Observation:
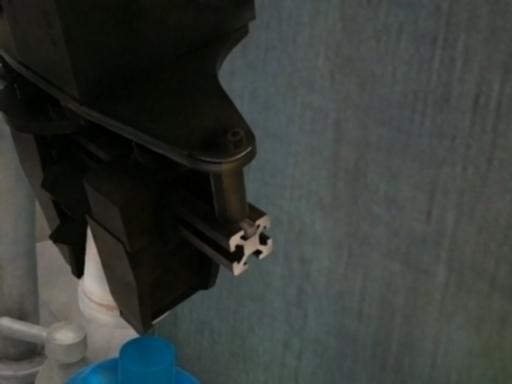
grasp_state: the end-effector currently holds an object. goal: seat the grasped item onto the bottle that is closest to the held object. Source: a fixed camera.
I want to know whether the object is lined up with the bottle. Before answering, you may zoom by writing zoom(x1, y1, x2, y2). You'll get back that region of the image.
zoom(50, 184, 250, 384)
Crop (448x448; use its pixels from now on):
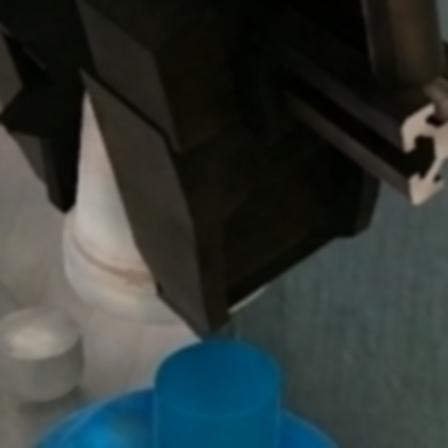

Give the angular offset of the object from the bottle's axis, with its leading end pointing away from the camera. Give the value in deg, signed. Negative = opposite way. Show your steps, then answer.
If it were straight, the object would be seen about 56° from end-on
It's seen about 53° from end-on
Its top leans 56 - 53 = 3° toward the camera, so its leading end points away from the camera
Final answer: 3

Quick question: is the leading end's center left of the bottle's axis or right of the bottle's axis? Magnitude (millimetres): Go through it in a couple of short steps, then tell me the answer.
Leading end at (172, 261), bottle at (217, 375)
Gap along the axis ≈ 16.1 mm
Pushed straight on, it lands at (169, 370)
Its miss has a component of 48.3 px left
Scale that way ≈ 8.22 px/mm
Offset = 48.3 / 8.22 = 5.9 mm
Final answer: Left, 5.9 mm

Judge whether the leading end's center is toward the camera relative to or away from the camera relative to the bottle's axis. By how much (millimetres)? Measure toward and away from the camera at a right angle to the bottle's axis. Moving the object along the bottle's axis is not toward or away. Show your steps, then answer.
Leading end at (172, 261), bottle at (217, 375)
Gap along the axis ≈ 16.1 mm
Pushed straight on, it lands at (169, 370)
Its miss has a component of 5.1 px away from the camera
Scale that way ≈ 5.03 px/mm
Offset = 5.1 / 5.03 = 1.0 mm
Final answer: Away, 1.0 mm

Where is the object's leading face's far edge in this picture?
(174, 200)

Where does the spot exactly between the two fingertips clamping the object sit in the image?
(203, 214)

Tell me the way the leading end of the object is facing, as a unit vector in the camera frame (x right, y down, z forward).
[-0.07, 0.87, 0.49]

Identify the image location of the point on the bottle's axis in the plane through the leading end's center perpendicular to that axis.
(221, 266)
